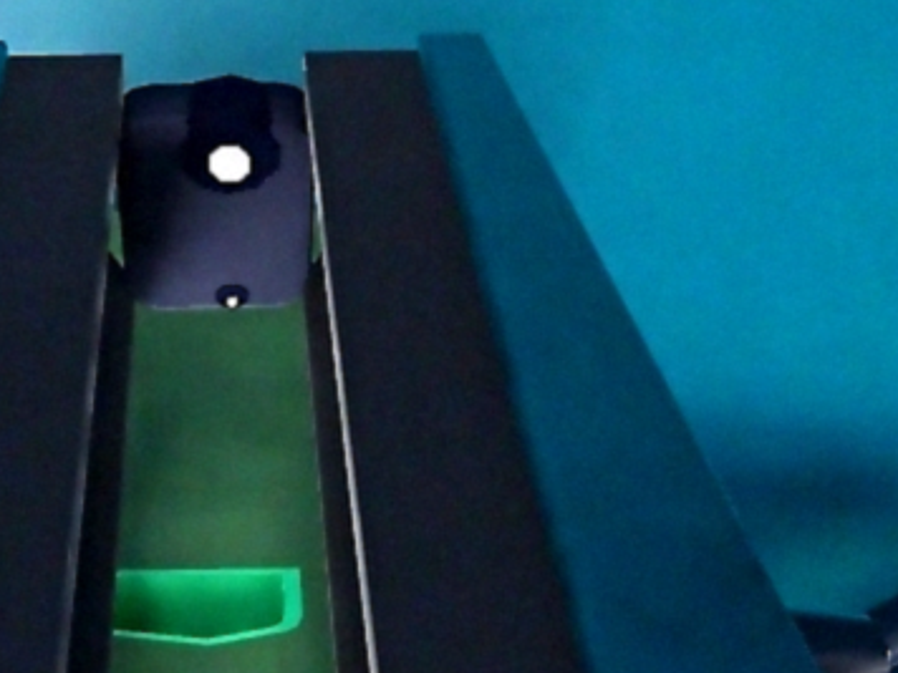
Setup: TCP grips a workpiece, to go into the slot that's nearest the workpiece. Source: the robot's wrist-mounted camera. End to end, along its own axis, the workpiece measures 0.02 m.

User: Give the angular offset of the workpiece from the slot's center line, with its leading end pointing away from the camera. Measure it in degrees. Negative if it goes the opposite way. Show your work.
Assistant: If it were straight, the workpiece would be seen about 51° from end-on
It's seen about 41° from end-on
Its back end leans 51 - 41 = 10° closer to the camera, so its leading end points farther from the camera
=> 10
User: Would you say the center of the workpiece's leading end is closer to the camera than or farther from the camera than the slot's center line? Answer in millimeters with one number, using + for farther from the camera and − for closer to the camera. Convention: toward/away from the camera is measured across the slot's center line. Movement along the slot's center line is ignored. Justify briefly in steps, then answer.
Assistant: Leading end at (218, 294), slot at (191, 606)
Gap along the axis ≈ 30.4 mm
Pushed straight in, it lands at (216, 587)
Its miss has a component of 19.0 px farther from the camera
Scale that way ≈ 9.6 px/mm
Offset = 19.0 / 9.6 = 2.0 mm
=> 2.0
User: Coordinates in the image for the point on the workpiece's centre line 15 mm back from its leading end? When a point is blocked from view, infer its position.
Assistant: (216, 144)
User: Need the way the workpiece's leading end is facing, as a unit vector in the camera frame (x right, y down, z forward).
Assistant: [-0.02, 0.71, 0.70]
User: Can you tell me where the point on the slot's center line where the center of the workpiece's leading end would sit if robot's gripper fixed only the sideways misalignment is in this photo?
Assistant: (190, 312)
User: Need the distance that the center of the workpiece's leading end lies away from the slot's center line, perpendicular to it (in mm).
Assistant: 2.8 mm
